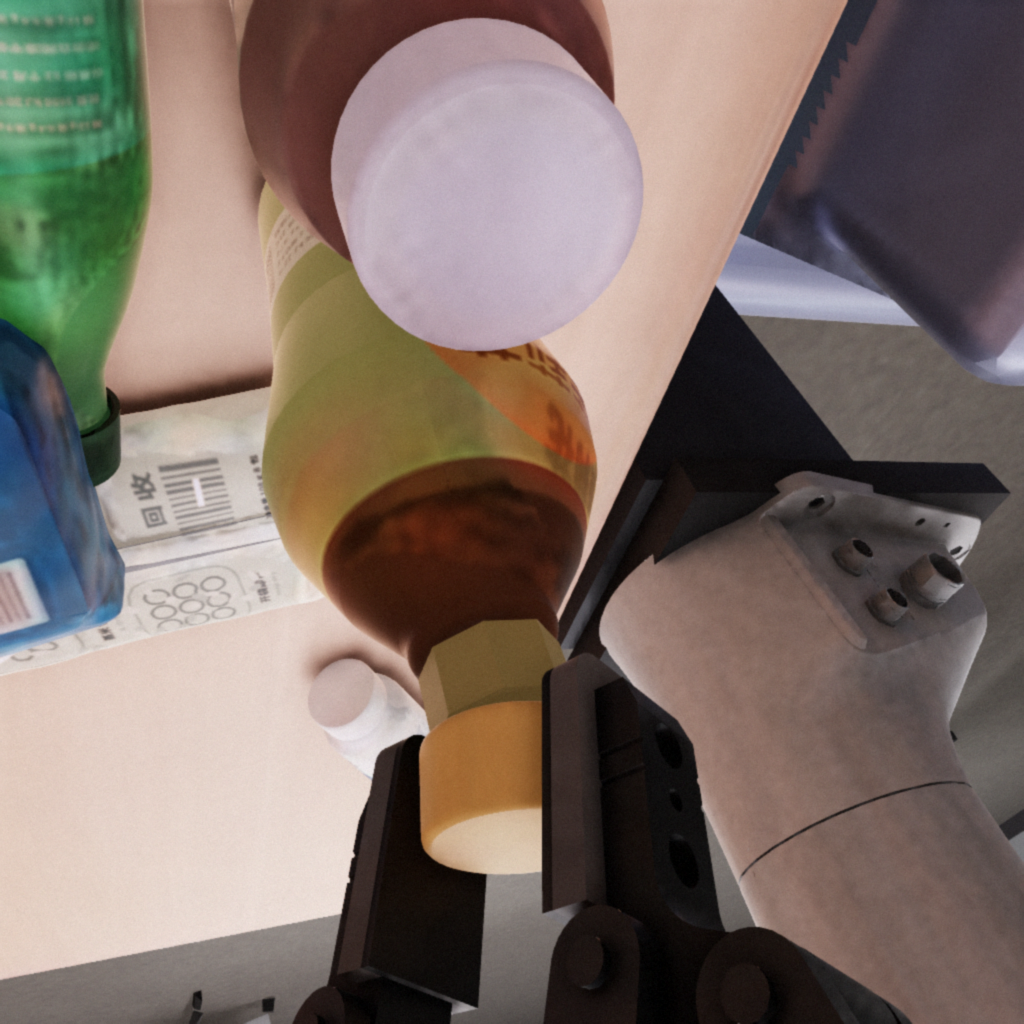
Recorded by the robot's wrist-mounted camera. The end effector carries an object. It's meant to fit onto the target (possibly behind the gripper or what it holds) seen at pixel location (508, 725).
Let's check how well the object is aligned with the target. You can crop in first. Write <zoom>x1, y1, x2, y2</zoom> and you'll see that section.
<zoom>360, 520, 680, 840</zoom>
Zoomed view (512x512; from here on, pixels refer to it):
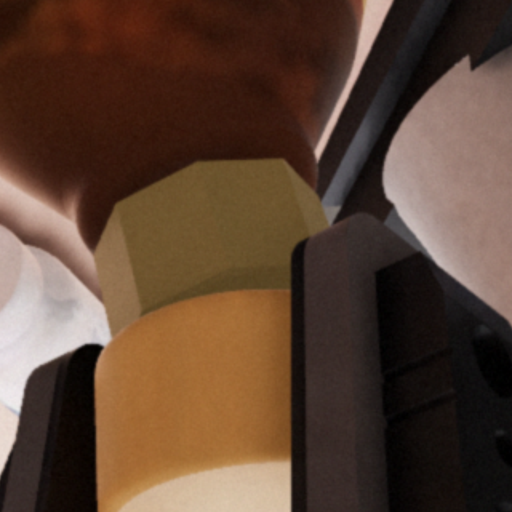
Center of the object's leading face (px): (246, 357)
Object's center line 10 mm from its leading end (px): (253, 453)
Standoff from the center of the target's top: 3.4 mm
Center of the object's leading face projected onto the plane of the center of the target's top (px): (237, 327)
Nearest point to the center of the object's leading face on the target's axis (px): (246, 358)
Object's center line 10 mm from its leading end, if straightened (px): (273, 449)
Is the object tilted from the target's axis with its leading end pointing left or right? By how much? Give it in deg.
11° right
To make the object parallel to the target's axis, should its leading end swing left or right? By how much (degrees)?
11° left
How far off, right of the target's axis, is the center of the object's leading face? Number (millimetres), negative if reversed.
0.1
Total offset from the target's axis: 0.3 mm
